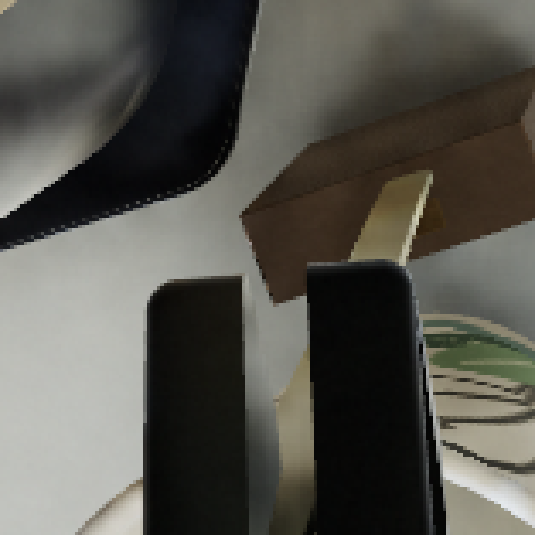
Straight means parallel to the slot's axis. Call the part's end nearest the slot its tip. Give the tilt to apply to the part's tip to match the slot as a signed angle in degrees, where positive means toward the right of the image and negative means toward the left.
+4°
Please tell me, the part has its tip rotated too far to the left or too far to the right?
Too far to the left.
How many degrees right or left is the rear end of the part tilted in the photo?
4° right.
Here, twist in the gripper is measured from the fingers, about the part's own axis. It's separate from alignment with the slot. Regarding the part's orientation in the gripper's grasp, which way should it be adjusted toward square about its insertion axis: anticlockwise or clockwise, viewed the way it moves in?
Clockwise
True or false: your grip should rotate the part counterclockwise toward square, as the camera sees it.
False
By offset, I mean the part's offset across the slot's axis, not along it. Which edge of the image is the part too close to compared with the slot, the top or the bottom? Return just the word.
top
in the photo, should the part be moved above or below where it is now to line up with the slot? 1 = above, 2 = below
2
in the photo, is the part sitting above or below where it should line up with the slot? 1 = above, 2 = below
1
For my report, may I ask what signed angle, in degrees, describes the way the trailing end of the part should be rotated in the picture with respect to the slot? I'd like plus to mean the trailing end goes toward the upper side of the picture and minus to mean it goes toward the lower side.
-3°
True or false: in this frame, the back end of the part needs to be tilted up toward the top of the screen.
False
